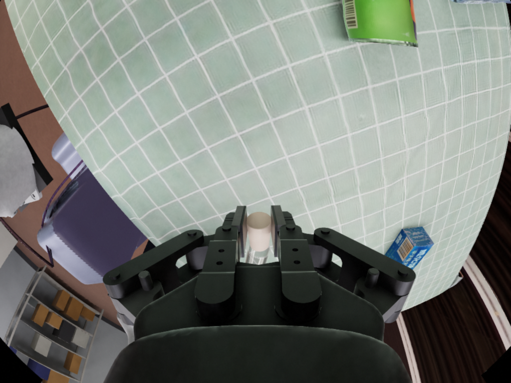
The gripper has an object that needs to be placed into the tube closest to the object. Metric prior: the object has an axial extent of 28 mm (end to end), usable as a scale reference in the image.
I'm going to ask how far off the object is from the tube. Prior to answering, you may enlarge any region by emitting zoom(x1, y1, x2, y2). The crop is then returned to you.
zoom(210, 170, 310, 270)
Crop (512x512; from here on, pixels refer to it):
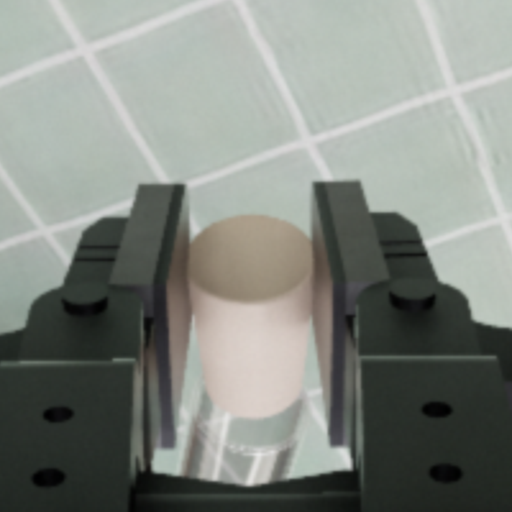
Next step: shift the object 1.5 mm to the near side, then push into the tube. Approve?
Not yet. Tilt the object's tail end 10 degrees right, pivoting on its leading end. Then make that move, and push it straight in.
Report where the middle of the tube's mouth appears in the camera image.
(252, 401)
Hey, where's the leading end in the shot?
(253, 382)
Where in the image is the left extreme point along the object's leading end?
(206, 375)
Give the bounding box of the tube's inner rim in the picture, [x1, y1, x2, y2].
[198, 360, 304, 445]
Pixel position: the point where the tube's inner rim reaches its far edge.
(262, 362)
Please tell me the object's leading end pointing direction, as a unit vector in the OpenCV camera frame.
[0.03, 0.81, 0.59]
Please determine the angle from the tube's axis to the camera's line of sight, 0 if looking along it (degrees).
39
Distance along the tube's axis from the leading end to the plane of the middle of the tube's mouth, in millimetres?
3.0 mm
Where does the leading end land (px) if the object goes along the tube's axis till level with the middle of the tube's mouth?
(250, 394)
